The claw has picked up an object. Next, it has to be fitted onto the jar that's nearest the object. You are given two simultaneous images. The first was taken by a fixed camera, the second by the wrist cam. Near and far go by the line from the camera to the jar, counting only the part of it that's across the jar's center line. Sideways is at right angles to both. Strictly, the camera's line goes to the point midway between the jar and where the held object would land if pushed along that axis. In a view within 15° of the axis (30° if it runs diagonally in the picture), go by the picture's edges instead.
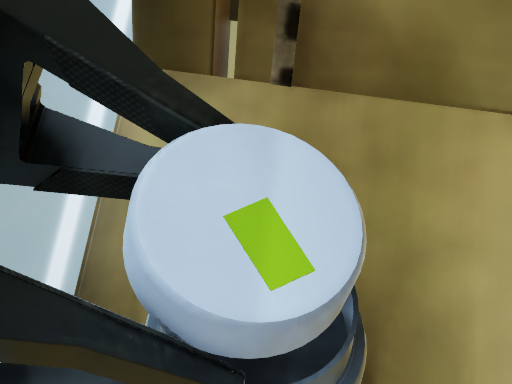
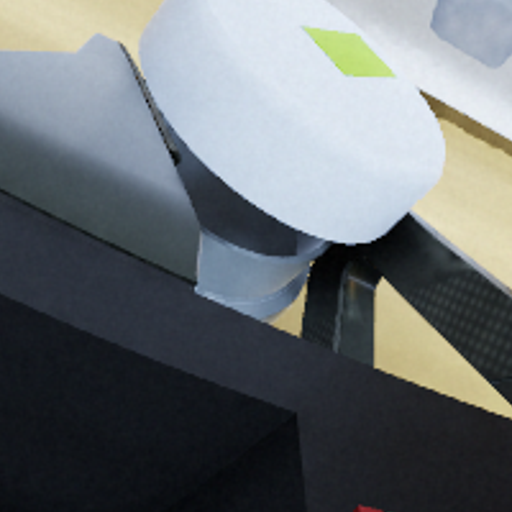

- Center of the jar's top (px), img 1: [259, 303]
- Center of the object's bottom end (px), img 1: [238, 253]
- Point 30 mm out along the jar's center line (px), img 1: [269, 219]
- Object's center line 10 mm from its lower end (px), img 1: [247, 228]
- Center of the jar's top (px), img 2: [242, 156]
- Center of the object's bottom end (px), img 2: [270, 123]
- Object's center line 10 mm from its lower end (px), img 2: [312, 75]
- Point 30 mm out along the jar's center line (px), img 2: [354, 29]
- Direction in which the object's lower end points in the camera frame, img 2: [-0.58, 0.70, 0.42]
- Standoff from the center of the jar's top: 12.5 mm
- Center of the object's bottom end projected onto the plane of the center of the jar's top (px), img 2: [226, 173]
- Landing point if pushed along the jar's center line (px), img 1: [235, 287]

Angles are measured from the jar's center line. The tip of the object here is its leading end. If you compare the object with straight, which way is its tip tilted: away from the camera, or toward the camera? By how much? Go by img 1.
Away from the camera, 4 degrees

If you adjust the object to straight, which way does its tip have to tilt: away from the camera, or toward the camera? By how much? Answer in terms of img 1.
Toward the camera, 4 degrees

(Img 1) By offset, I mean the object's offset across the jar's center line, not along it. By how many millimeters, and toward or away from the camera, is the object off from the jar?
3.3 mm away from the camera.

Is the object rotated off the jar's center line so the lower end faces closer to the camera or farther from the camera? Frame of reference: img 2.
Closer
